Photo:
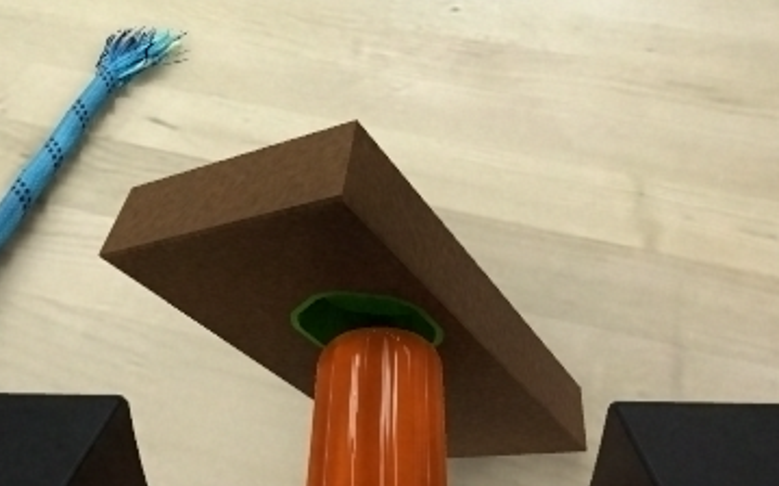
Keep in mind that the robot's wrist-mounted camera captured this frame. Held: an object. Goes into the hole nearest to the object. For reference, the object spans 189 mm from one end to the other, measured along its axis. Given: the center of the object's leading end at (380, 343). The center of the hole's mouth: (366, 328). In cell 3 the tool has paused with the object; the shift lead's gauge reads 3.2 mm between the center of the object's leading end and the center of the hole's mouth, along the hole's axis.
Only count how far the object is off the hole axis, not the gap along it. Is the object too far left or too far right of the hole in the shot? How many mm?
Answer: Right, 3.8 mm

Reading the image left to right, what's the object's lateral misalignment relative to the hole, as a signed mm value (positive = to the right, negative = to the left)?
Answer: +3.8 mm

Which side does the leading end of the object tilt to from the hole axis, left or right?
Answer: left

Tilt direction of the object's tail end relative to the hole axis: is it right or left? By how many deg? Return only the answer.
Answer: 5.6 degrees right
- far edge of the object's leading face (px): (377, 362)
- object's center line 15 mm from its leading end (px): (378, 411)
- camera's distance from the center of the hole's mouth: 16.9 cm
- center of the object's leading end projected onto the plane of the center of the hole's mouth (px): (382, 330)
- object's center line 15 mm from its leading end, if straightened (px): (372, 410)
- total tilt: 5.6 degrees
